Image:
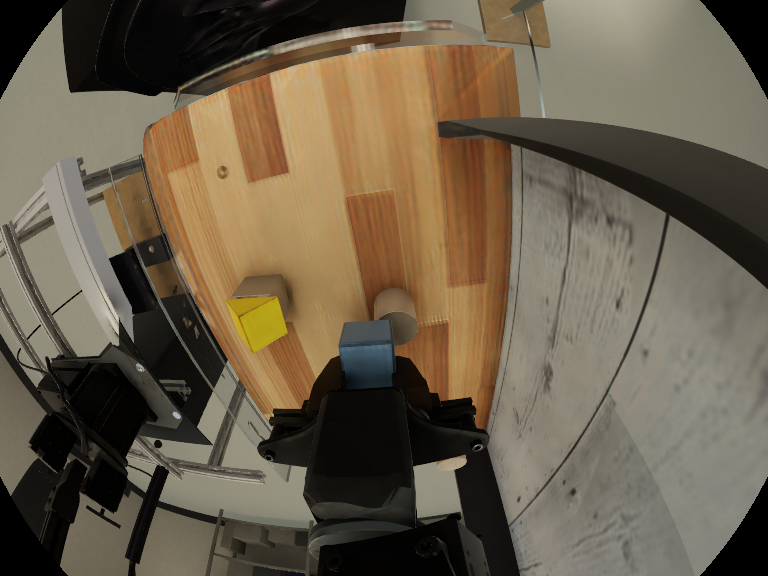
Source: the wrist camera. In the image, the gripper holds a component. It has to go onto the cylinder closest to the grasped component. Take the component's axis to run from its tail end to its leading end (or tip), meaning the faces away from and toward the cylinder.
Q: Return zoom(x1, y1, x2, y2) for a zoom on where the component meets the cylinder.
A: zoom(310, 290, 460, 440)
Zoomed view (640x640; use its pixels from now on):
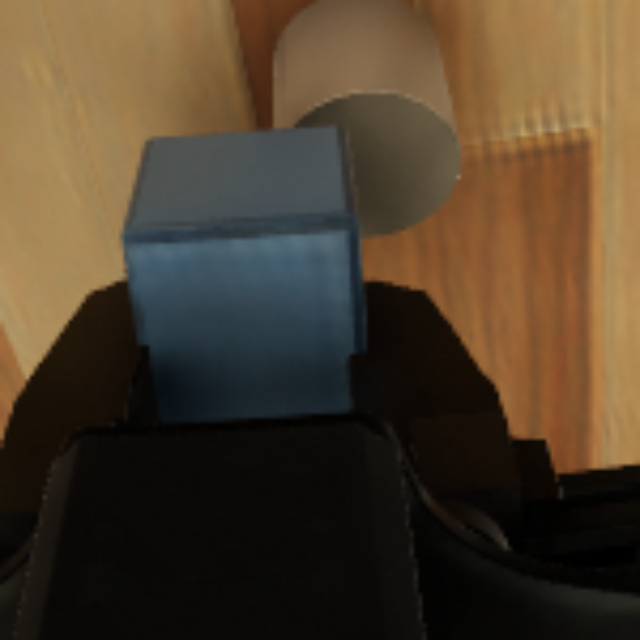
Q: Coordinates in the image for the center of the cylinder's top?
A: (368, 169)
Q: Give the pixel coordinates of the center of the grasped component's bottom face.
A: (263, 315)
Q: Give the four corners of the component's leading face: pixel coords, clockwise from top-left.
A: (142, 134), (347, 119), (369, 468), (192, 479)
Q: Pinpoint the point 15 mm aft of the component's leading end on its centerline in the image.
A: (262, 373)
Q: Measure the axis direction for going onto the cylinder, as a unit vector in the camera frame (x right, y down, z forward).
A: [-0.04, -0.50, 0.86]
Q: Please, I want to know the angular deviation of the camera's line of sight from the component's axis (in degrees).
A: 32.0
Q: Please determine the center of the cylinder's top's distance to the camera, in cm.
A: 19.0 cm
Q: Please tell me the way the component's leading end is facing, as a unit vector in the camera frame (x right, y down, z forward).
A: [-0.03, -0.30, 0.95]
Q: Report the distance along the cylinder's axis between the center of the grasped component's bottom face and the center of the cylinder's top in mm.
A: 17.5 mm
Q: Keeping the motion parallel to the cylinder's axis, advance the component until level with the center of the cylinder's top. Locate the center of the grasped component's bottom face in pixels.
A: (263, 237)
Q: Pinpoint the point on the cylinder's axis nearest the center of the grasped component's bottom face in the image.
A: (377, 246)
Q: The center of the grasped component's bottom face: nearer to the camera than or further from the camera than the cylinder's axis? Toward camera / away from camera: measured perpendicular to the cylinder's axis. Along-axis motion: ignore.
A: further
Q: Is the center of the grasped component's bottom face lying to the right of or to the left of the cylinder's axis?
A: left
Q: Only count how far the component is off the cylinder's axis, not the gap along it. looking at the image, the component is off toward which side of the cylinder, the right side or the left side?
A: the left side
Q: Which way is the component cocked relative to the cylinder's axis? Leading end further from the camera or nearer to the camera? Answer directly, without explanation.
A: further
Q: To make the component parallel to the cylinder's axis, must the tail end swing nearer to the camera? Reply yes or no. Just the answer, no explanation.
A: no
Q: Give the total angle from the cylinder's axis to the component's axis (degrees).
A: 13.0
